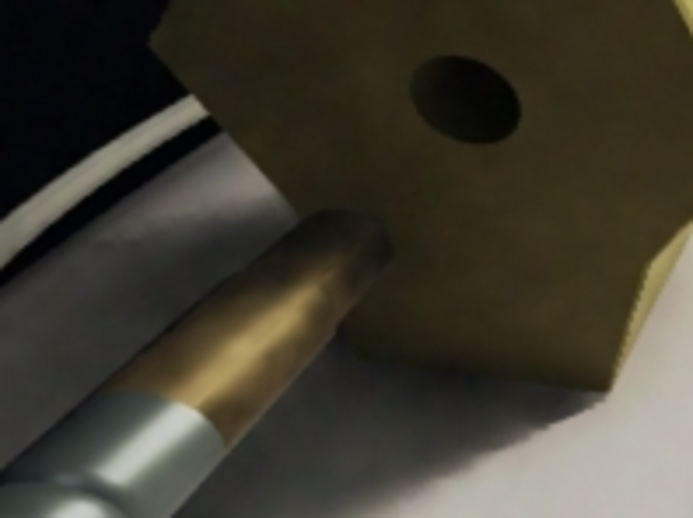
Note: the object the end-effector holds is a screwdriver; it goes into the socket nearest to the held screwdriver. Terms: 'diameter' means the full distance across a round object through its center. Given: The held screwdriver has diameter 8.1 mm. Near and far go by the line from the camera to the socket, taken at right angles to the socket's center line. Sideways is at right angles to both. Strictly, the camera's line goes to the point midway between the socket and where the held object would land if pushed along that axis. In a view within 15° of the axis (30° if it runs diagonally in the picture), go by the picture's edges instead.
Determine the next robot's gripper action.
Swing the screwdriver's rear end 2.1 degrees further from the camera, pivoting on its leading end. Move the screwdriver 2 mm toward the top of the picture and 9 mm nearer to the camera. Then push it straight in.
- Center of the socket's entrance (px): [465, 101]
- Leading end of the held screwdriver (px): [357, 231]
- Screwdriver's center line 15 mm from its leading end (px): [192, 393]
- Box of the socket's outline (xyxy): [409, 55, 520, 144]
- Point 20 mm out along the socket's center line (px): [270, 268]
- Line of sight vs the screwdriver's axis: 52.3 degrees
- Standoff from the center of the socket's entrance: 8 mm
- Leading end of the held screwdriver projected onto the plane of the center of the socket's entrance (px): [425, 170]
